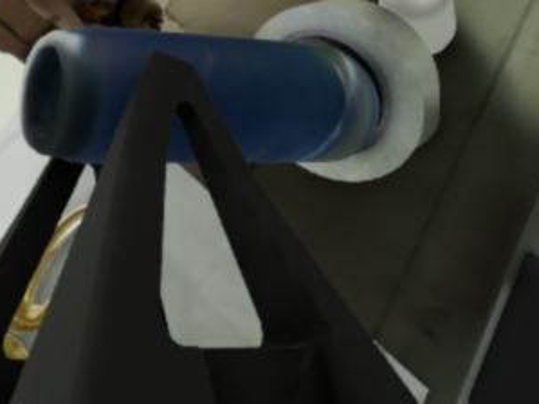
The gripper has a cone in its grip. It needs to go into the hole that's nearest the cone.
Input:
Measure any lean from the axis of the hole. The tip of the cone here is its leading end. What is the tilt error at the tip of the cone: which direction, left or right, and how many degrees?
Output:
Right, 10°

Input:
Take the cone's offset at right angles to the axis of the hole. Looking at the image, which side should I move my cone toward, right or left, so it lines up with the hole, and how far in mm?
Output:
Left, 6.6 mm

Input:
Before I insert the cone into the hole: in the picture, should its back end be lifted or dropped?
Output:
Dropped
